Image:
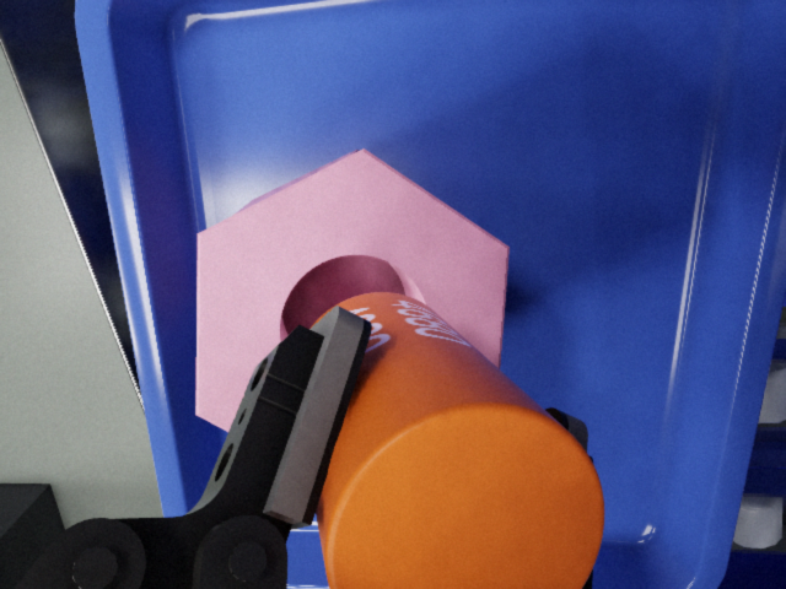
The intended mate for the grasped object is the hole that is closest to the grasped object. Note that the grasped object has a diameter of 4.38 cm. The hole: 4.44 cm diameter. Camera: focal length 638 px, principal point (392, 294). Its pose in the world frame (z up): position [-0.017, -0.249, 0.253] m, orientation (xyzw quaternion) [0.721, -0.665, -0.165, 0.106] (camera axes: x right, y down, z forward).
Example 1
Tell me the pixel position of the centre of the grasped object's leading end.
(377, 373)
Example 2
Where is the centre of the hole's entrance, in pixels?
(355, 329)
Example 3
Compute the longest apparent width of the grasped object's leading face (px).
169 px
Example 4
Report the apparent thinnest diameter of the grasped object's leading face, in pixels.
155 px
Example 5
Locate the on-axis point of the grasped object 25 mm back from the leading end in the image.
(398, 411)
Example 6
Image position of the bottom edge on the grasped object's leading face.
(376, 450)
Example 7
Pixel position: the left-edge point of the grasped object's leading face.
(292, 378)
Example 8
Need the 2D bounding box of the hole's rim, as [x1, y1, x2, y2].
[279, 255, 429, 402]
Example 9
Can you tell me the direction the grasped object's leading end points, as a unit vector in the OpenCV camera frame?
[-0.21, -0.22, 0.95]
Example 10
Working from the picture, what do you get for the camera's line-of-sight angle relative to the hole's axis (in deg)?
13°
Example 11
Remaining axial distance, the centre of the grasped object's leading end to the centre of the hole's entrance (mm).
Can't tell exactly when looking along the axis: roughly 12 to 32 mm. A side view would help.
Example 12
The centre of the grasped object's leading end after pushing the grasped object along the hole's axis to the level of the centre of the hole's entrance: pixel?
(366, 351)
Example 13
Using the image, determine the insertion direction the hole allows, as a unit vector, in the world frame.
[-0.25, 0.23, -0.94]
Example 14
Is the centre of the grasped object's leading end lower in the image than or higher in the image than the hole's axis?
Lower
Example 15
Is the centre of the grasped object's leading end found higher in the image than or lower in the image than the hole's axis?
Lower
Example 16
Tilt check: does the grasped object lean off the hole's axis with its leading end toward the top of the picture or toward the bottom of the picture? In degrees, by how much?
Up, 5°
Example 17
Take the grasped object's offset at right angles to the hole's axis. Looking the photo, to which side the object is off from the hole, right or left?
Right
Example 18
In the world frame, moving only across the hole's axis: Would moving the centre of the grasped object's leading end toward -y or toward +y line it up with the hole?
+y
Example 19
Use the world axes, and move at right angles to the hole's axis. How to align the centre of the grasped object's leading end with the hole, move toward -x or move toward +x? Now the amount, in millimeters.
+x, 6.3 mm
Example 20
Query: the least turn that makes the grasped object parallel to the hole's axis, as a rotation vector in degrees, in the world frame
[-3, 4, 2]
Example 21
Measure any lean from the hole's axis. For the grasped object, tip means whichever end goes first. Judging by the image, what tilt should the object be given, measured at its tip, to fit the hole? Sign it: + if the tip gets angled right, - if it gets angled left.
3°
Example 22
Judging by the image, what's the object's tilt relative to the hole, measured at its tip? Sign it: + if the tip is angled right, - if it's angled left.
-3°
